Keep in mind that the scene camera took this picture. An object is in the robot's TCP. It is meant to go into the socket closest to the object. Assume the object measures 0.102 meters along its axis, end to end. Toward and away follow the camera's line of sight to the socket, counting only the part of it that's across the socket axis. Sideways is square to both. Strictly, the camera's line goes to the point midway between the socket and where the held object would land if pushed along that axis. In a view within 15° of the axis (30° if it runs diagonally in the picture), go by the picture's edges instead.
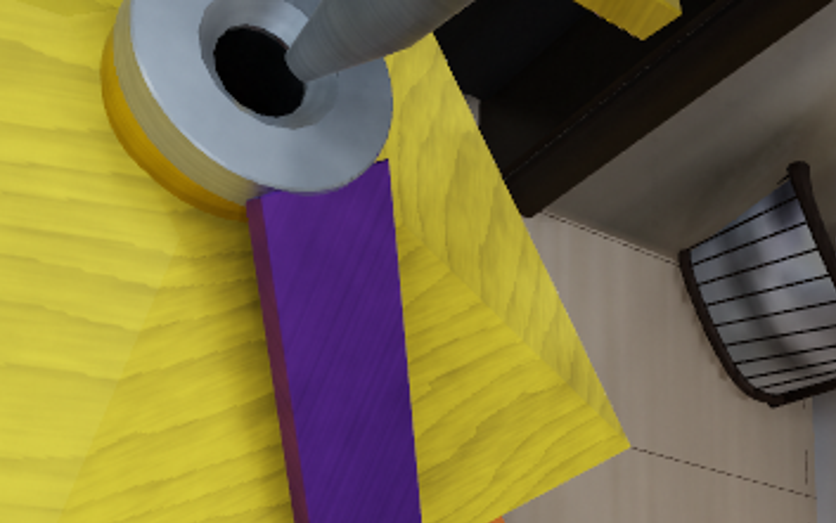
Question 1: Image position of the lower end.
(297, 67)
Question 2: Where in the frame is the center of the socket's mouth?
(270, 59)
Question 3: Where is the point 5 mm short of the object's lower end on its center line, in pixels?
(331, 41)
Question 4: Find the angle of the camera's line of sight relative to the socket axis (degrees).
40°
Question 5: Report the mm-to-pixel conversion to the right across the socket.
10.1
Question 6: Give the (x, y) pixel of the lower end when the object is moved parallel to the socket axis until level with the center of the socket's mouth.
(283, 84)
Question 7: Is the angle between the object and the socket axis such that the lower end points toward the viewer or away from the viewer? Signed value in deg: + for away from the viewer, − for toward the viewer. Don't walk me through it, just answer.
-22
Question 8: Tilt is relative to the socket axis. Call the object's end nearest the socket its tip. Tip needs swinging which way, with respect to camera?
Away from the camera.
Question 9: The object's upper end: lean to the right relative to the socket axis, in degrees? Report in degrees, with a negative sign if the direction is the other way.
+10
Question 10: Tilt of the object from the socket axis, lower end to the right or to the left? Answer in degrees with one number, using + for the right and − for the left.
-10
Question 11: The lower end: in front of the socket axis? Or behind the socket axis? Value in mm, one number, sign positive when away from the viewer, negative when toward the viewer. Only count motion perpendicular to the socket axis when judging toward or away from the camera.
-1.4
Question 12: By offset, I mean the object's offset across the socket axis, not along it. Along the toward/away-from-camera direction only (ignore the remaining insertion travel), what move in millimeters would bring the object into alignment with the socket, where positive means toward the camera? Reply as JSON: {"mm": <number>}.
{"mm": -1.4}
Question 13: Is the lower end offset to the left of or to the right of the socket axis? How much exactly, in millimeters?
Right, 2.5 mm
